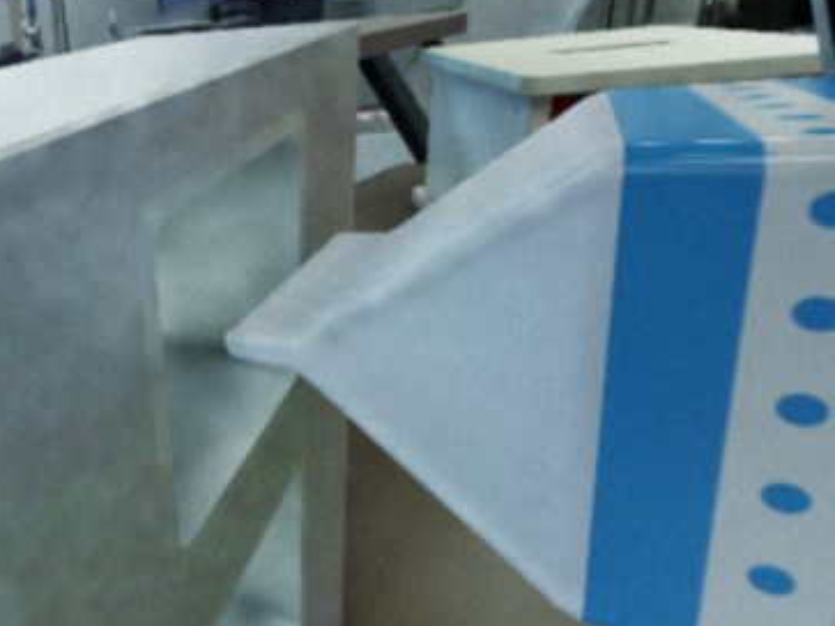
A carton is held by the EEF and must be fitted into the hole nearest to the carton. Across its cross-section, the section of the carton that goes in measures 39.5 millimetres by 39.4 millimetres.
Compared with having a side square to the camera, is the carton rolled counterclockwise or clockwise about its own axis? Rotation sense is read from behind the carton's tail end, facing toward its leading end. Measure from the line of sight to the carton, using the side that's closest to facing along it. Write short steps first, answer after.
Across its leading end, its midline runs from (288, 271) to (289, 294)
Square to the camera, that would run from (290, 270) to (288, 294)
So it's rolled about 22° counterclockwise
=> Counterclockwise

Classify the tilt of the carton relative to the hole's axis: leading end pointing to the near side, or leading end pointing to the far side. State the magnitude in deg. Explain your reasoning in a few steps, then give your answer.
If it were straight, the carton would be seen about 72° from end-on
It's seen about 70° from end-on
Its tail end leans 72 - 70 = 2° to the near side, so its leading end points to the far side
=> 2° to the far side

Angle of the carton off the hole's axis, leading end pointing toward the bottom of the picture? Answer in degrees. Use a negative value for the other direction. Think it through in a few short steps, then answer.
Leading end at (289, 282)
30 mm back along its center line: (592, 316)
If it were straight, that would be at (590, 334)
The difference has a component of 17.3 px toward the top of the picture
At about 10.23 px/mm, that's 17.3 / 10.23 = 1.7 mm
Its tail end leans asin(1.7 / 30) = 3° that way, so its leading end points toward the bottom of the picture
=> 3

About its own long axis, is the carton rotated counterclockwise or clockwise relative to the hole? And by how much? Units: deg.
5° clockwise

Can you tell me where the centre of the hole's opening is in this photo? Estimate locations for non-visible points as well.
(246, 319)

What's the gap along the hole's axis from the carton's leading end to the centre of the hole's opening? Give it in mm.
4.3 mm

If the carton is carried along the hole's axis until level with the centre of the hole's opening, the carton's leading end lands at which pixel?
(256, 277)
